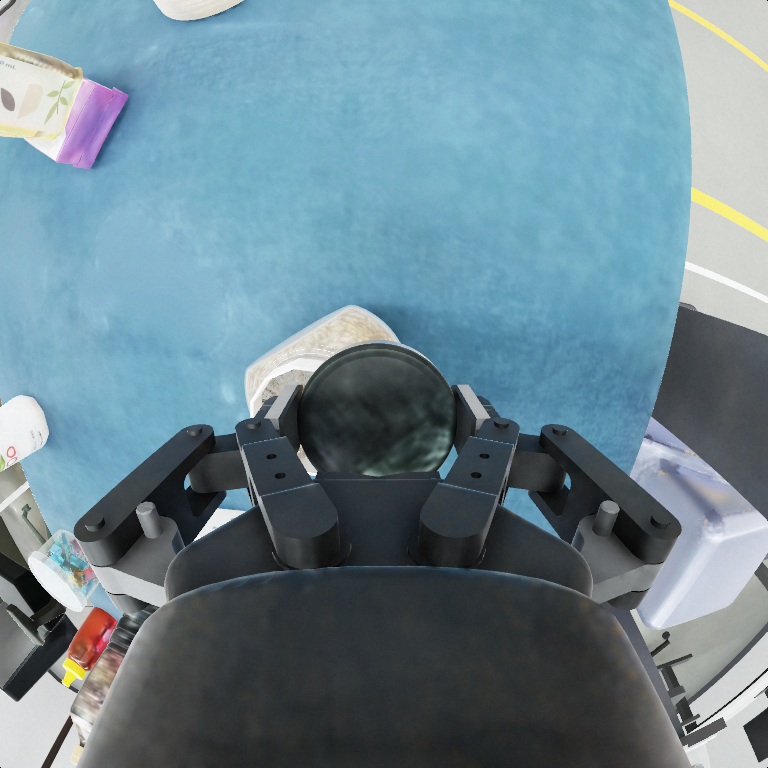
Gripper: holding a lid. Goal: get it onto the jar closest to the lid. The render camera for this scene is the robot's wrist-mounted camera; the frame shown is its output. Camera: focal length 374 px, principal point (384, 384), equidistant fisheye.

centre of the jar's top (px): (306, 425)
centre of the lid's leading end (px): (377, 414)
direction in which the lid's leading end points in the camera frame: [-0.02, -0.22, 0.98]
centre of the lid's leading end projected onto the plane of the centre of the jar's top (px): (377, 408)
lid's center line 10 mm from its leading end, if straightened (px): (375, 425)
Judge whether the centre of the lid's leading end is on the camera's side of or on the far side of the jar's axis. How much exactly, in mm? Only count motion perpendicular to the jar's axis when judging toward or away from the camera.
19.8 mm to the camera's side
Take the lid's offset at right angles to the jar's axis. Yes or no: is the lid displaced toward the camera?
Yes
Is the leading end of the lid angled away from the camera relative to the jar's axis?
yes
